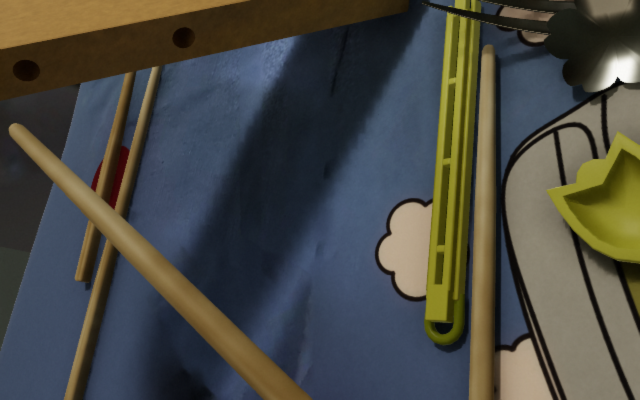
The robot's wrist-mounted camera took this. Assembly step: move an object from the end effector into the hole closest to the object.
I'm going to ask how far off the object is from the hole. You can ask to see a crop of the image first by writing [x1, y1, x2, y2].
[0, 10, 180, 190]
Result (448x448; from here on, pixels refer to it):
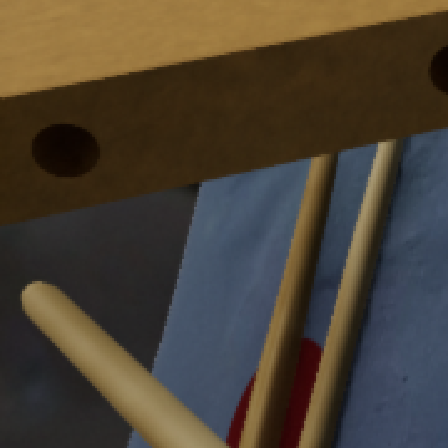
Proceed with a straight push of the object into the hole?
No. Swing the object's rear end 24.4° to the left, pivoting on its leading end. Shift the object 4.8 mm to the right and 2.3 mm further from the camera. Then guide it straight in.
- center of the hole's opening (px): (66, 151)
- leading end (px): (35, 294)
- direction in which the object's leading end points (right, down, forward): [-0.73, -0.57, 0.38]
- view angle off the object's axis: 42.8°
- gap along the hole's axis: 30.8 mm
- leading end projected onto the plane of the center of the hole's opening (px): (16, 134)
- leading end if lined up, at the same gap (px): (90, 309)
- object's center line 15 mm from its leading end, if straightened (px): (46, 388)
